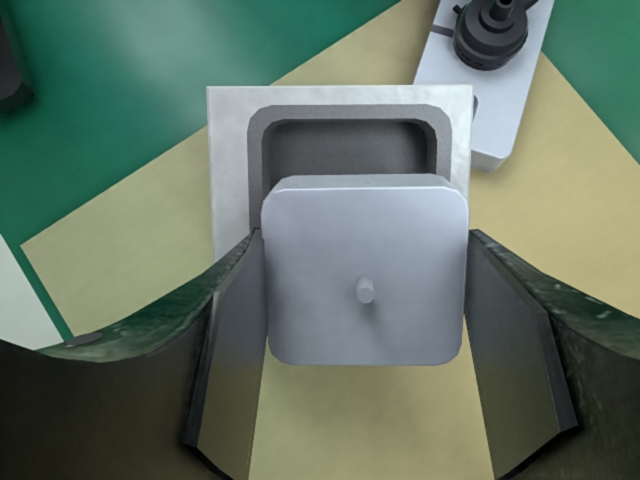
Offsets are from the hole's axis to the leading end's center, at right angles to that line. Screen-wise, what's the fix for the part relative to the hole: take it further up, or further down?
Take it further up on the screen.
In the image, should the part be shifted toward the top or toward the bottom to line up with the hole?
Toward the top
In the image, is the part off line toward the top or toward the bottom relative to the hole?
Toward the bottom
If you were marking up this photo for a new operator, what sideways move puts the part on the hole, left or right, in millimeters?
Left, 4.1 mm
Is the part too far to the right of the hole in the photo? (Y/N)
Y
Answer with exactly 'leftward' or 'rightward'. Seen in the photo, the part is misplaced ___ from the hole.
rightward
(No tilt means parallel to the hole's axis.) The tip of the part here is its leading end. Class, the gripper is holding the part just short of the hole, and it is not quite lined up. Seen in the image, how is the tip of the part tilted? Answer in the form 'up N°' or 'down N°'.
up 6°
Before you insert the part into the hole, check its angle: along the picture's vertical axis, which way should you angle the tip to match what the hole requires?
Down
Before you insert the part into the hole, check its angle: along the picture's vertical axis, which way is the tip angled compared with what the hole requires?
Up
